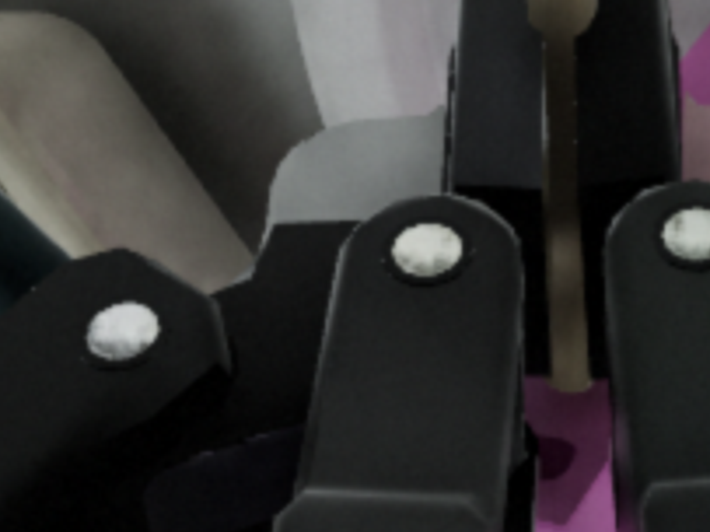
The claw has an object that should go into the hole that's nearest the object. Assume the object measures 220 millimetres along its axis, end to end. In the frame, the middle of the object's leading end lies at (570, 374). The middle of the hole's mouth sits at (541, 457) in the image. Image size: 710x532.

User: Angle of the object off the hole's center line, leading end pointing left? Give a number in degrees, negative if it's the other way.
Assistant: 4

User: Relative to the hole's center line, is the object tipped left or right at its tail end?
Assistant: Right

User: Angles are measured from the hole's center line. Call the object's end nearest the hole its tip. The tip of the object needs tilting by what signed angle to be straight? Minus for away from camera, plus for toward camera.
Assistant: +13°

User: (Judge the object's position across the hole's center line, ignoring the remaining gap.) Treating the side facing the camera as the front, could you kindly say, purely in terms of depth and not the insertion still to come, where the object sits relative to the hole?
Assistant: Behind it

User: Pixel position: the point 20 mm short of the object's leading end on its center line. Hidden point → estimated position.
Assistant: (566, 213)

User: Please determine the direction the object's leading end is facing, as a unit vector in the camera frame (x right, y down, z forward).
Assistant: [-0.01, 0.72, 0.69]

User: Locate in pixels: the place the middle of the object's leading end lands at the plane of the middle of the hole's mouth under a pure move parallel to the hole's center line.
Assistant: (571, 384)

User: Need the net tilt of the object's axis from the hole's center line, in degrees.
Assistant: 13
